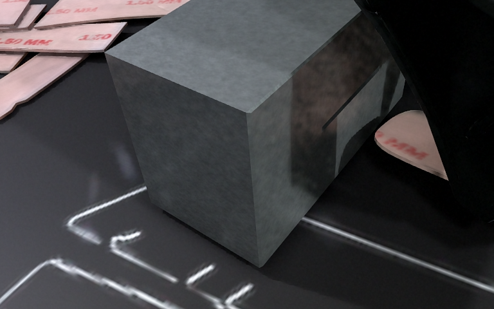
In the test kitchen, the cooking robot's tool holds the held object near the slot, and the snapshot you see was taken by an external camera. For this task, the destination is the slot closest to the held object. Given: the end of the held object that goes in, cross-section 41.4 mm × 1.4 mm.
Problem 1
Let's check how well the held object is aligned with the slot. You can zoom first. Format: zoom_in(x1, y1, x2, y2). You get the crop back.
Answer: zoom_in(280, 50, 460, 230)
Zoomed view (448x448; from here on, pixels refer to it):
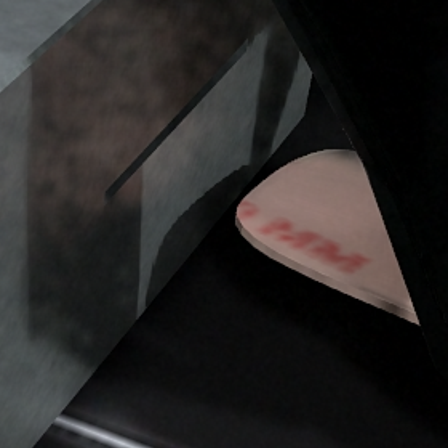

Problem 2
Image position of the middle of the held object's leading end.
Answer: [265, 182]

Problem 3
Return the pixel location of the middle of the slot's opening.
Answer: [180, 116]

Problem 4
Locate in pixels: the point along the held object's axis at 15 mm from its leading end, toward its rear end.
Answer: [357, 215]

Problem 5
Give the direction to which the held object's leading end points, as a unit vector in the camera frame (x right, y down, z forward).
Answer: [-0.77, -0.36, 0.53]

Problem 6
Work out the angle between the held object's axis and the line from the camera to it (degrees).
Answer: 72°

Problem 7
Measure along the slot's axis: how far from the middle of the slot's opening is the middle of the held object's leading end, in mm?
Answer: 9 mm

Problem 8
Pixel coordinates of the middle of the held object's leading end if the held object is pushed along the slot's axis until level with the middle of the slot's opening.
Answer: [212, 163]

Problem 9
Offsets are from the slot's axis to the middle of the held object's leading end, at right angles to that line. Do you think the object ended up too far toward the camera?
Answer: No

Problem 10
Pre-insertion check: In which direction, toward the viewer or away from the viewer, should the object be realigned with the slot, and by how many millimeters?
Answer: Toward the viewer, 23 mm

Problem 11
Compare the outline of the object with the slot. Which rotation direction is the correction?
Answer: Counterclockwise

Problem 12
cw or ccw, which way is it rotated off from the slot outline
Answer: cw

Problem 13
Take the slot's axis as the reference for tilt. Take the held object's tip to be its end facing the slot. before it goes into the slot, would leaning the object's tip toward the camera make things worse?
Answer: no
